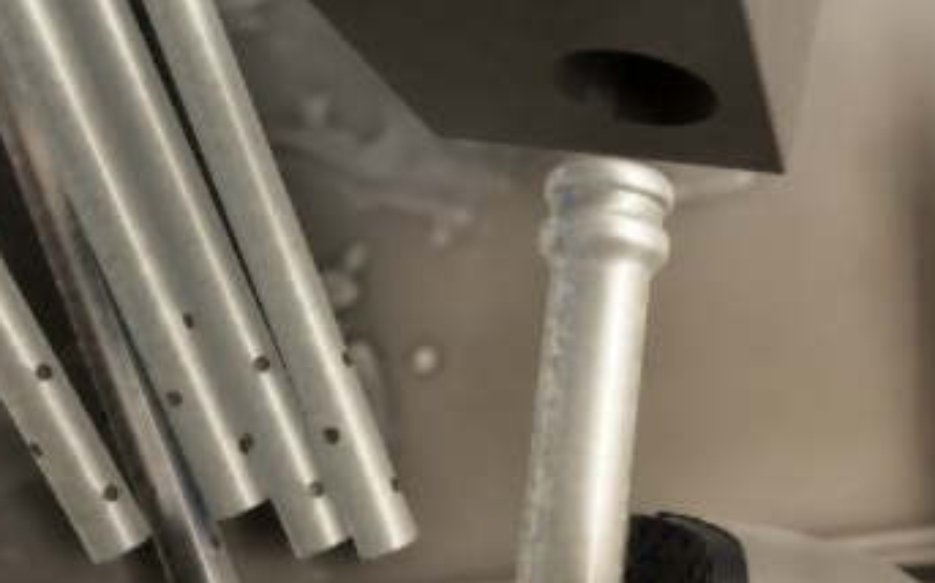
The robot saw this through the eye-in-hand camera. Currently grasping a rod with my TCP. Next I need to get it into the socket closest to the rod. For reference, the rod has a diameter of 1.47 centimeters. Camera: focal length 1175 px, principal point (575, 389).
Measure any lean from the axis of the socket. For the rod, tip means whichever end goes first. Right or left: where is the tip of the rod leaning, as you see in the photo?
left
